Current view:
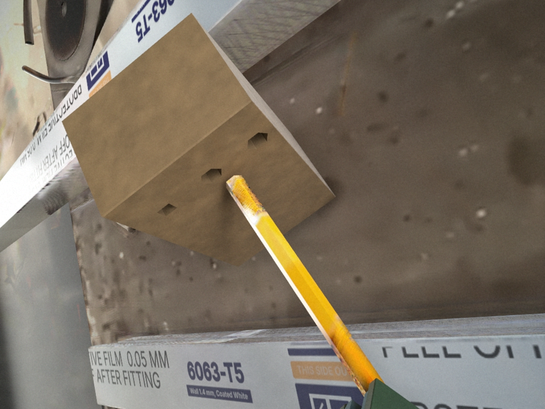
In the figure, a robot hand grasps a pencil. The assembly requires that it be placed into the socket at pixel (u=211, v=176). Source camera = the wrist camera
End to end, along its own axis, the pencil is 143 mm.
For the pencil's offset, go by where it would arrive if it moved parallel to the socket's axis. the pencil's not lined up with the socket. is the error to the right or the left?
to the right
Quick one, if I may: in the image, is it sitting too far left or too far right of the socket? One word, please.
right
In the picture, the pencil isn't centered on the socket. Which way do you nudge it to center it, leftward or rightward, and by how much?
Leftward, 6.7 mm
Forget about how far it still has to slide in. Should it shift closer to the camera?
Yes
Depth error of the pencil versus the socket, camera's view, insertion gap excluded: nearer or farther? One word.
farther
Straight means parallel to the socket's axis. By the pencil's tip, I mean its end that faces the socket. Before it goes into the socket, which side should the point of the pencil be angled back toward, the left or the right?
It should be angled back toward the right.
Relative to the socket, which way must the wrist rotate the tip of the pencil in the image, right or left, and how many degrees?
Right, 2.6 degrees
